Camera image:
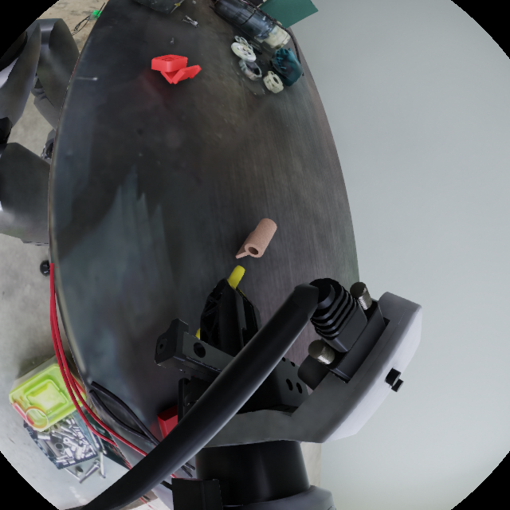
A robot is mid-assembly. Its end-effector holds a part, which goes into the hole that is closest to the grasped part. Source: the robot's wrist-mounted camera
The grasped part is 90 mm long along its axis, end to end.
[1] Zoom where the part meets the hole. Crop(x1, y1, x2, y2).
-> crop(180, 210, 280, 310)
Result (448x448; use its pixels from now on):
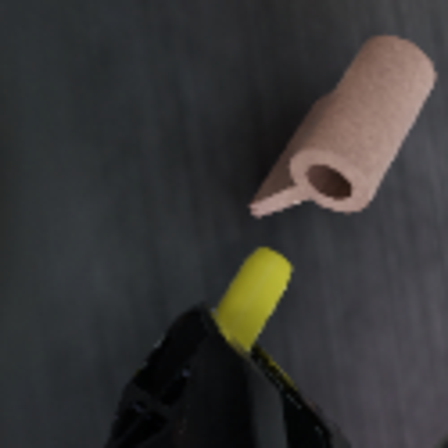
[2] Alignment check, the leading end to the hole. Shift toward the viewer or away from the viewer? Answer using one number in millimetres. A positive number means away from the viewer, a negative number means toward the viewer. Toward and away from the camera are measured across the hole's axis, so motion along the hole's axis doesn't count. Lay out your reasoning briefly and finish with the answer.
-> Leading end at (274, 258), hole at (329, 182)
Gap along the axis ≈ 21.1 mm
Pushed straight in, it lands at (326, 171)
Its miss has a component of 8.0 px toward the viewer
Scale that way ≈ 3.03 px/mm
Offset = 8.0 / 3.03 = 2.6 mm
=> 2.6
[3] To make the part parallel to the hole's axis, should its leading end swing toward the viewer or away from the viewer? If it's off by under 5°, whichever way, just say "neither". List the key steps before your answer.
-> If it were straight, the part would be seen about 62° from end-on
It's seen about 72° from end-on
Its rear end leans 72 - 62 = 10° away from the viewer, so its leading end points toward the viewer
=> Away
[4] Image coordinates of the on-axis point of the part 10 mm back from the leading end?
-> (245, 307)
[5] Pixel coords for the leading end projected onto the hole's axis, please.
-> (277, 269)
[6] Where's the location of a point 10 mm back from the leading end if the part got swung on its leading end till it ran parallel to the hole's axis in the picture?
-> (247, 304)
